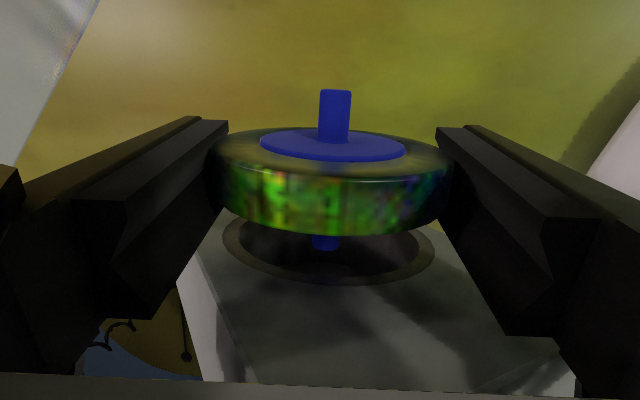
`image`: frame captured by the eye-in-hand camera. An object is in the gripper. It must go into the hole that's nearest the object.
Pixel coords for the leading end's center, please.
(325, 245)
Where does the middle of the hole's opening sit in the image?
(328, 233)
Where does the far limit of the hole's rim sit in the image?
(330, 207)
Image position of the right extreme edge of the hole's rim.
(417, 241)
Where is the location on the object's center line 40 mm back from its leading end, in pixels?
(335, 103)
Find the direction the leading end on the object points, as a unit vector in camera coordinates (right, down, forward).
[-0.05, 0.94, 0.34]
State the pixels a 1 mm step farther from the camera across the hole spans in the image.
1.0
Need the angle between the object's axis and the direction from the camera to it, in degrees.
63°
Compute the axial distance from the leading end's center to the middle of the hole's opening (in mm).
3.9 mm
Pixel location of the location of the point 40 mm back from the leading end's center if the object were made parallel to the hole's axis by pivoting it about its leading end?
(336, 102)
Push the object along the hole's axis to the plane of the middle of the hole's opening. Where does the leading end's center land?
(324, 257)
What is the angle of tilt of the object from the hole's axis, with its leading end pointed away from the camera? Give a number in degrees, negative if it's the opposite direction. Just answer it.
4
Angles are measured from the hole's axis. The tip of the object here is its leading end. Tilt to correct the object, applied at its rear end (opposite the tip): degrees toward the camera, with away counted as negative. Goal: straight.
-4°
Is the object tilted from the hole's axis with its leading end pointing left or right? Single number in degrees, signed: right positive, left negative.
1
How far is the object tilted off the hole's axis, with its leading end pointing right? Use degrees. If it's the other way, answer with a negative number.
1
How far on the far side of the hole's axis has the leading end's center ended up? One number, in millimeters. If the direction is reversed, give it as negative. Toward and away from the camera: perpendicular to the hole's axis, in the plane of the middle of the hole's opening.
-19.6
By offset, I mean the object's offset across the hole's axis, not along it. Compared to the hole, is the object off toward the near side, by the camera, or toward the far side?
Toward the near side, 19.6 mm.
